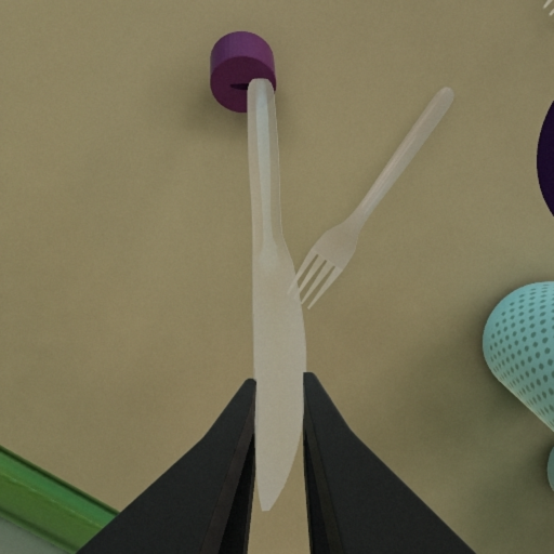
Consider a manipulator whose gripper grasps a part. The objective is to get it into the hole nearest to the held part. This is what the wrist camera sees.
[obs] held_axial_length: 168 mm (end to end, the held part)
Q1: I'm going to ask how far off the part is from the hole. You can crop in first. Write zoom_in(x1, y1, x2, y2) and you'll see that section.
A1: zoom_in(200, 40, 330, 170)
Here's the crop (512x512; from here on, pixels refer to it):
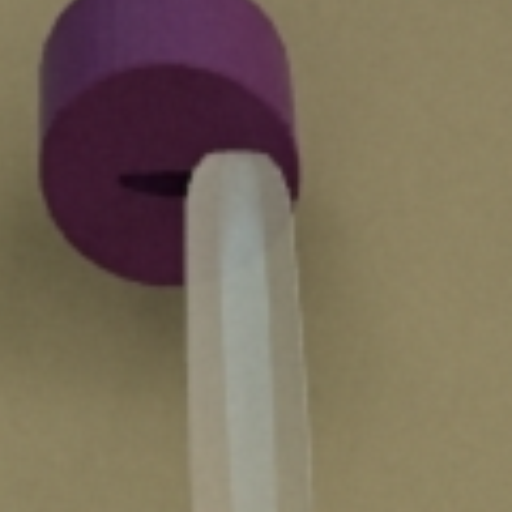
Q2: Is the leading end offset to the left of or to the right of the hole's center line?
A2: right
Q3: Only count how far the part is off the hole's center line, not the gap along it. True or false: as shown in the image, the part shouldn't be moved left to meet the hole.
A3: False
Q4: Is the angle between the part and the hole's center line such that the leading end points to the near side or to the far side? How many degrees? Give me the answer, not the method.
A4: far side, 4°
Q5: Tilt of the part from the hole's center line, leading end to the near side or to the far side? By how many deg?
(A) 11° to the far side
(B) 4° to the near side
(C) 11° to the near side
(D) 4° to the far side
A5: D
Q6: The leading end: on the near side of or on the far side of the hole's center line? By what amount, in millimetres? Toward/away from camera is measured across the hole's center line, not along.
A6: near side, 6.2 mm
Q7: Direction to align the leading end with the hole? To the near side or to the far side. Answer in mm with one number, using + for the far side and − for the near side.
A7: 6.2
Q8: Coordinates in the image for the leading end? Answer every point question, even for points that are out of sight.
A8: [235, 153]
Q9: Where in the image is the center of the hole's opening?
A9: [171, 184]
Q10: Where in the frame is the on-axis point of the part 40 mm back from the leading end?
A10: [250, 398]
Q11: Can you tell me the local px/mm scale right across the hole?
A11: 8.3
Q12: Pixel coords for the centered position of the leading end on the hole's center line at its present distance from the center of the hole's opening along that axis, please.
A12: [171, 201]
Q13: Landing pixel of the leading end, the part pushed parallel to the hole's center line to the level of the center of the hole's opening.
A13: [234, 135]
